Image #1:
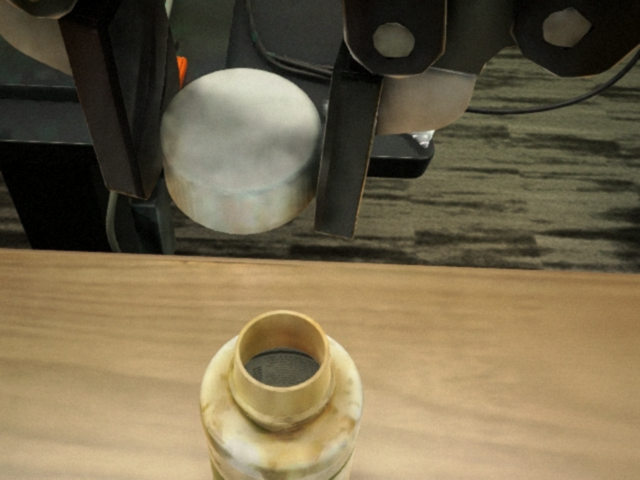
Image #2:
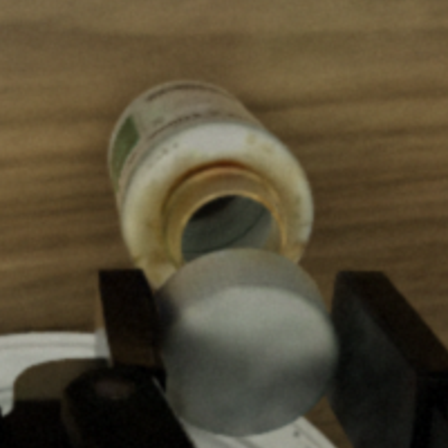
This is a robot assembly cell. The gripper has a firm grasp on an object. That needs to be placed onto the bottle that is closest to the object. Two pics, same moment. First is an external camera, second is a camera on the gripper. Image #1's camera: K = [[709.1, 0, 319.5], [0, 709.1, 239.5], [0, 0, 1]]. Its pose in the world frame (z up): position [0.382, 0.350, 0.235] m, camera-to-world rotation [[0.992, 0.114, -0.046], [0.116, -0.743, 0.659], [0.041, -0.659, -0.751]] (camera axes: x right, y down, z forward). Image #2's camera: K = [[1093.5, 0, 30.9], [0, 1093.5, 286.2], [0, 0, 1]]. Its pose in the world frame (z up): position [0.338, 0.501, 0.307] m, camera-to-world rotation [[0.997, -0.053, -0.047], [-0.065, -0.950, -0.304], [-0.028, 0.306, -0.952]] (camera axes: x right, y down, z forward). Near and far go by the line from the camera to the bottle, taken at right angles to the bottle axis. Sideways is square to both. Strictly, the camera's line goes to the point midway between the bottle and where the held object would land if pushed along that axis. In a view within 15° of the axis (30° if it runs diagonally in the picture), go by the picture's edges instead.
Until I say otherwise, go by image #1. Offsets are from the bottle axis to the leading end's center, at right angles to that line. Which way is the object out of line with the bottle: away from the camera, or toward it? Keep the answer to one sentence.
It is out of line away from the camera.
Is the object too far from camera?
Yes
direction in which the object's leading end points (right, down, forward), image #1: [-0.06, 0.50, 0.87]
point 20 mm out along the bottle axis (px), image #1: (282, 297)
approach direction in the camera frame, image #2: [0.03, -0.31, 0.95]
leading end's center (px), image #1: (243, 168)
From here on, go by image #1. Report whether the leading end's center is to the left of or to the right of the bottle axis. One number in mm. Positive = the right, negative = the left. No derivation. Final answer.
-6.9
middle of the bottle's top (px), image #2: (231, 243)
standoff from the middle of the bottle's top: 53.9 mm
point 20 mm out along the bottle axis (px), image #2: (247, 273)
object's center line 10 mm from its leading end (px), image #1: (241, 133)
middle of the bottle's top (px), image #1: (282, 348)
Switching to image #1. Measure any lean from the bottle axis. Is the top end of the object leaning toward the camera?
Yes
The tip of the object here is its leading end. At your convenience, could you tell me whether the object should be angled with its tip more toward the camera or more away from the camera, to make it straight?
Toward
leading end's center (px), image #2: (233, 325)
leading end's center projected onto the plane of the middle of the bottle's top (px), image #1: (252, 336)
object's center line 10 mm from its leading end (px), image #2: (246, 361)
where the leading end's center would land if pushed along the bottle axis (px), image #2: (193, 234)
